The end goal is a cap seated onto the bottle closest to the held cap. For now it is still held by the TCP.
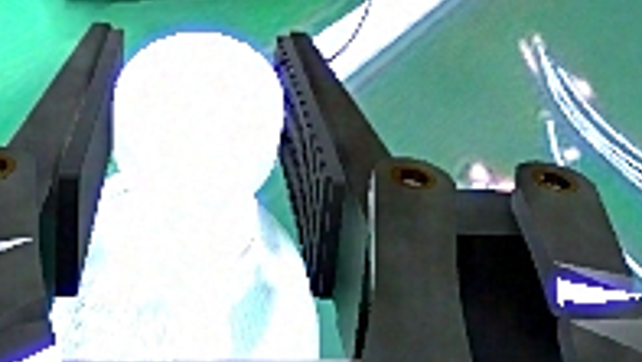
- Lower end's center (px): (196, 138)
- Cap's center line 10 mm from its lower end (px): (198, 113)
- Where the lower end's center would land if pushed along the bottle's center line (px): (187, 209)

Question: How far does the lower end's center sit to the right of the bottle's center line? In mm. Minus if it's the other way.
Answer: -2

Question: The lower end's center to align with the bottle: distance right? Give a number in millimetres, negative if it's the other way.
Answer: 2

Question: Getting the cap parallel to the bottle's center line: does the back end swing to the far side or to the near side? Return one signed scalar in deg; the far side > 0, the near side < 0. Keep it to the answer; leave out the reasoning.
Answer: 11

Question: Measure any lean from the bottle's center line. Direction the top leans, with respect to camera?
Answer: Toward the camera.
